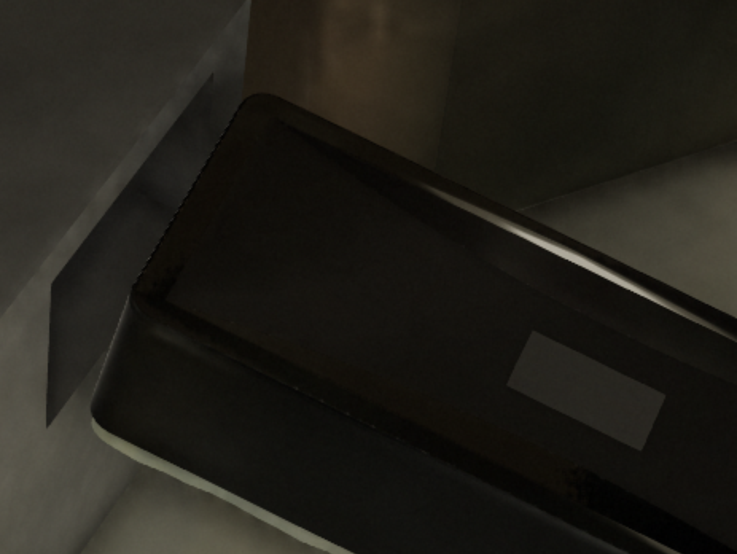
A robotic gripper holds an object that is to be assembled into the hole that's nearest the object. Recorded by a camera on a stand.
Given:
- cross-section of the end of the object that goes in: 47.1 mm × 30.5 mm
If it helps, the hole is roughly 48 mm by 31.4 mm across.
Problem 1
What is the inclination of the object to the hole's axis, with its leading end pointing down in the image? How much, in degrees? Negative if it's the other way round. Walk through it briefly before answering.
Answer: Leading end at (163, 255)
50 mm back along its center line: (481, 412)
If it were straight, that would be at (483, 393)
The difference has a component of 18.1 px down in the image
At about 7.21 px/mm, that's 18.1 / 7.21 = 2.5 mm
Its back end leans asin(2.5 / 50) = 3° that way, so its leading end points up in the image
So: -3

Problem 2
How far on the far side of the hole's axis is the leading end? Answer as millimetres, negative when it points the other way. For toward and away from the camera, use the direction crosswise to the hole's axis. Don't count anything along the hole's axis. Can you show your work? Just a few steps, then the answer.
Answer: Leading end at (163, 255), hole at (130, 249)
Gap along the axis ≈ 5.9 mm
Pushed straight in, it lands at (126, 240)
Its miss has a component of 7.4 px closer to the camera
Scale that way ≈ 2.09 px/mm
Offset = 7.4 / 2.09 = 3.5 mm
So: -3.5

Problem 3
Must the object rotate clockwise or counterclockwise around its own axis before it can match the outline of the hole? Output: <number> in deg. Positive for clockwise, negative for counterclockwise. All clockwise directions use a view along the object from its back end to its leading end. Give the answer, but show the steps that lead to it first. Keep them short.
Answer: Across its leading end, its midline runs from (99, 365) to (223, 152)
Matched to the hole, that would run from (99, 364) to (223, 152)
So it's rolled about 0°
So: 0

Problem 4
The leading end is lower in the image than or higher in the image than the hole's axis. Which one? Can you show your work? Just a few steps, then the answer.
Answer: Leading end at (163, 255), hole at (130, 249)
Gap along the axis ≈ 5.9 mm
Pushed straight in, it lands at (126, 240)
Its miss has a component of 7.4 px up in the image
Scale that way ≈ 7.02 px/mm
Offset = 7.4 / 7.02 = 1.1 mm
So: higher

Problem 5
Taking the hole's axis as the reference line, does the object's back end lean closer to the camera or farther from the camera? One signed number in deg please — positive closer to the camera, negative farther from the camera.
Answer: -11

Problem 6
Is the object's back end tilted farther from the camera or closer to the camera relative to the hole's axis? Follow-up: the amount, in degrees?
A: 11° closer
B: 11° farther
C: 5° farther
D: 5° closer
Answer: B
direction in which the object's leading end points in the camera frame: [-0.89, -0.44, 0.08]
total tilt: 12°
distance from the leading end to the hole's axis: 3.7 mm
